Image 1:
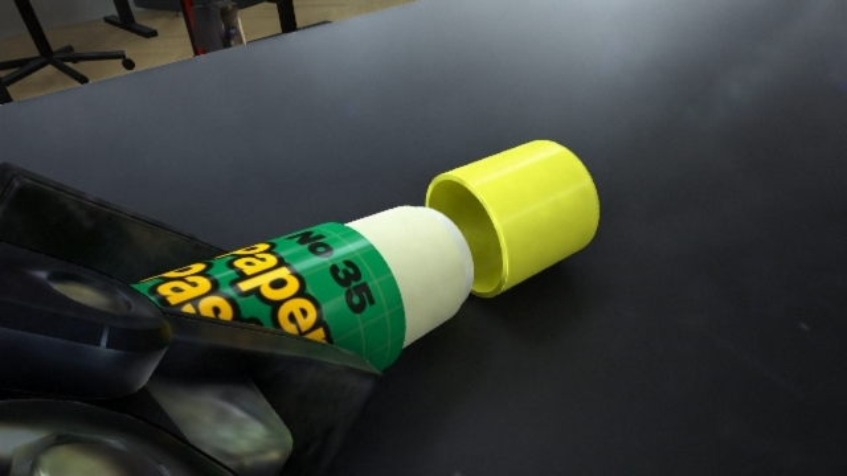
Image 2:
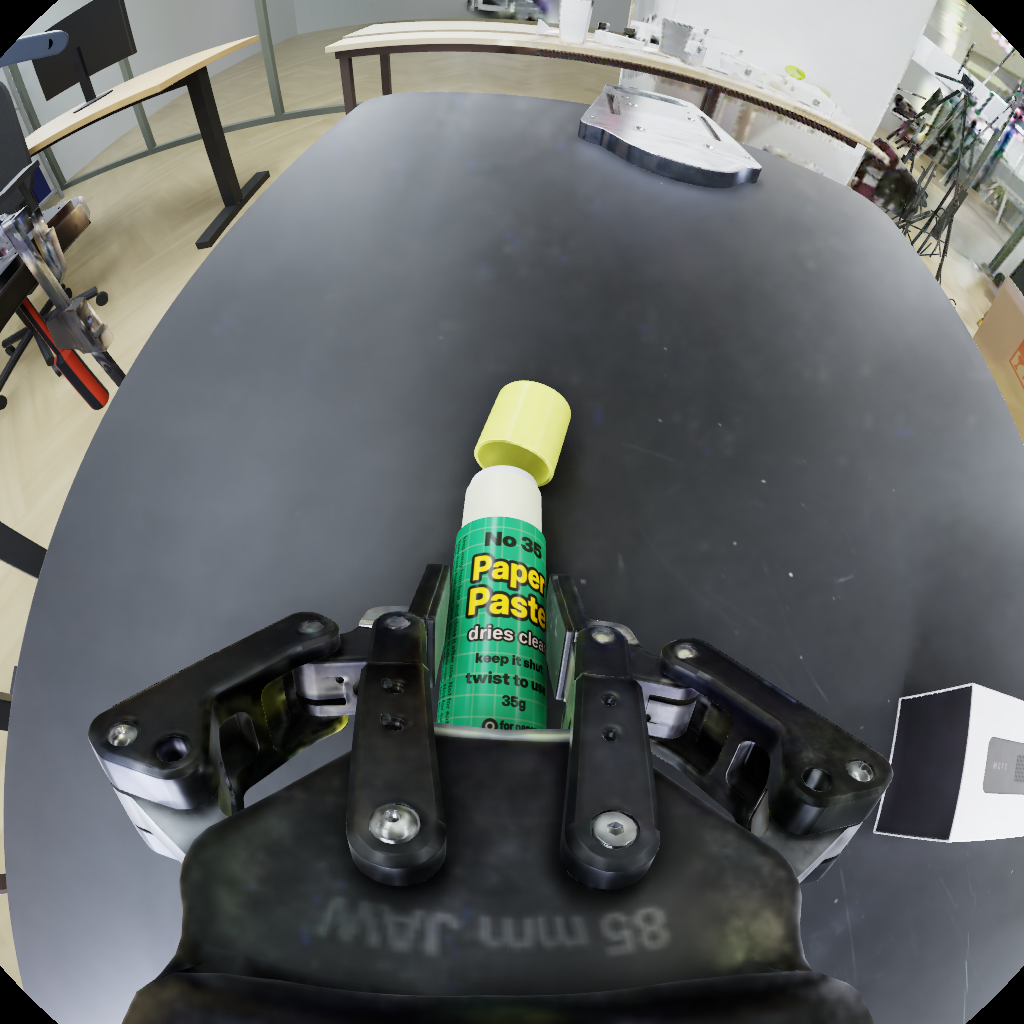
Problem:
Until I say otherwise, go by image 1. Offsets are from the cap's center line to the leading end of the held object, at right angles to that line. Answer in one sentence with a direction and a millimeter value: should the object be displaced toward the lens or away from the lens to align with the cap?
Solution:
It should be displaced 2 mm toward the lens.
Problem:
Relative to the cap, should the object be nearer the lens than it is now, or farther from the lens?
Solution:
Nearer
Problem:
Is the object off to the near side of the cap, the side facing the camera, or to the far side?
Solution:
far
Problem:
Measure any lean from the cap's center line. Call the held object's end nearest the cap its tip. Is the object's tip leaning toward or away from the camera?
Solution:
It's leaning away from the camera.
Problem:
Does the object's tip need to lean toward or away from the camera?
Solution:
It needs to lean toward the camera.
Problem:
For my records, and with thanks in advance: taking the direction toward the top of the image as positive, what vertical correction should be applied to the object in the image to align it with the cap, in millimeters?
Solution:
+2 mm
